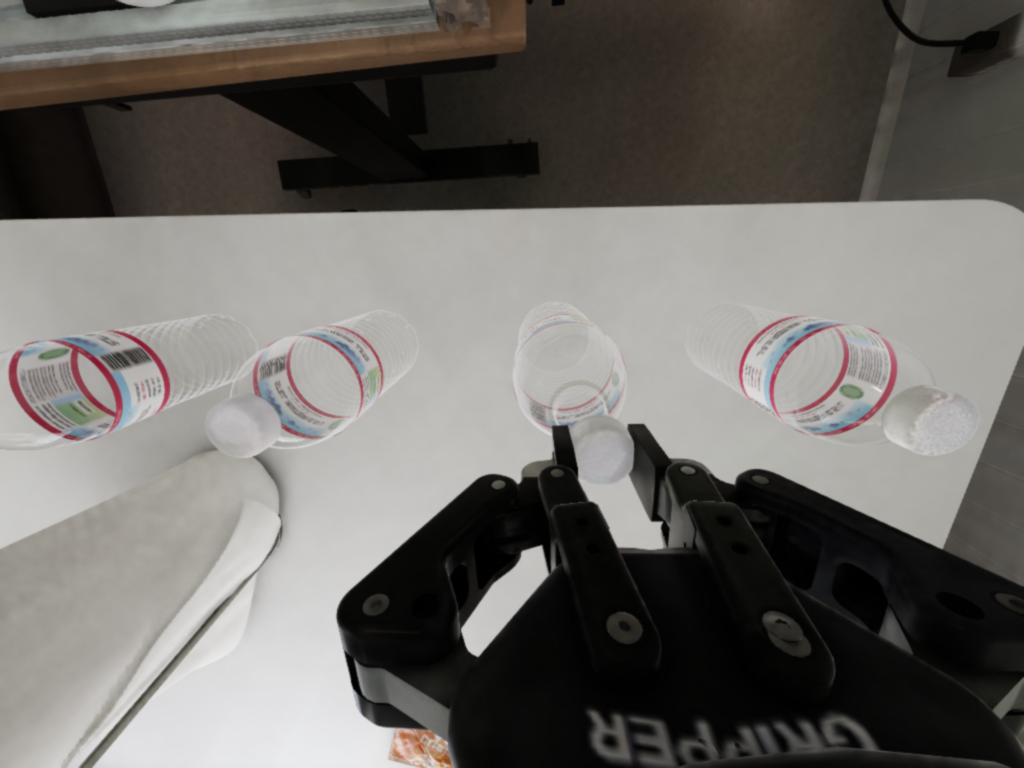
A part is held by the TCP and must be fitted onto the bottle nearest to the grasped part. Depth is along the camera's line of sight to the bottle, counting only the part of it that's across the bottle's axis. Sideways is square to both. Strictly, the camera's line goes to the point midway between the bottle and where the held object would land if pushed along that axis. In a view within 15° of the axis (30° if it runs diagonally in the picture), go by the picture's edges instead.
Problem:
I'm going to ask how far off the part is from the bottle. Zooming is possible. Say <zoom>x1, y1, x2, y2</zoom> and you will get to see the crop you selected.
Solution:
<zoom>530, 340, 710, 520</zoom>
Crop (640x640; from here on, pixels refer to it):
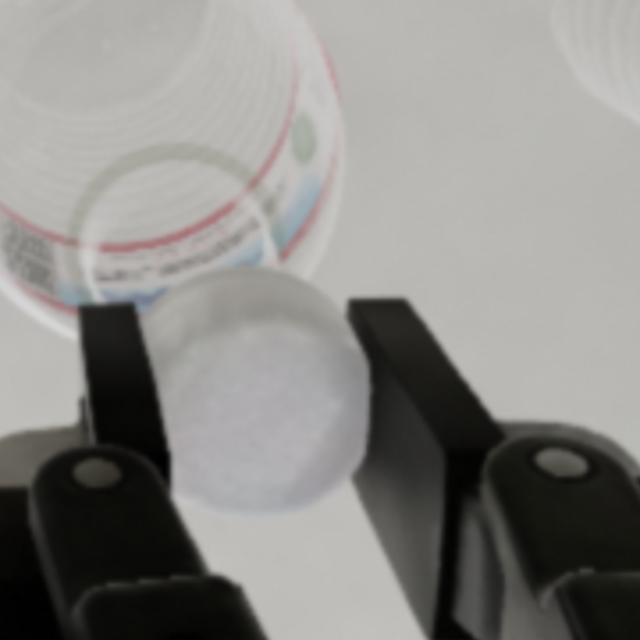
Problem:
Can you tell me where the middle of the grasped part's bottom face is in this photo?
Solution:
(239, 373)
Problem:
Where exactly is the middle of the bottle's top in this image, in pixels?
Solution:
(185, 281)
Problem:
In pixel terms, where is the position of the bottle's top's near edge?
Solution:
(155, 197)
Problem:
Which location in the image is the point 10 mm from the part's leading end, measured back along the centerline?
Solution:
(253, 411)
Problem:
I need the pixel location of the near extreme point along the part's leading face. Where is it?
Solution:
(202, 270)
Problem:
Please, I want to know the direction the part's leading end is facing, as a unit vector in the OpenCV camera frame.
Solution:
[0.06, -0.28, 0.96]
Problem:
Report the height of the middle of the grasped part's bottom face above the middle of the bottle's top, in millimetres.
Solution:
1.7 mm
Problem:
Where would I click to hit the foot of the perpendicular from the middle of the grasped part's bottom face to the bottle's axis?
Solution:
(187, 286)
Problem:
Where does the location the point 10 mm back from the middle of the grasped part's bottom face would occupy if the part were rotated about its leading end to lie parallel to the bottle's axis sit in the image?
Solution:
(254, 413)
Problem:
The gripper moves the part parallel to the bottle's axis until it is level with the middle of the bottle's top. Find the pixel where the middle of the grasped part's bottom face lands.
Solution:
(237, 367)
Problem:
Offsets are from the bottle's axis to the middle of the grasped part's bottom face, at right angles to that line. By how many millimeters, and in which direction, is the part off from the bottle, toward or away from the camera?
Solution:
13.0 mm away from the camera
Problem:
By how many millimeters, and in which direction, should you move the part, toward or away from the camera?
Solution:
13.0 mm toward the camera
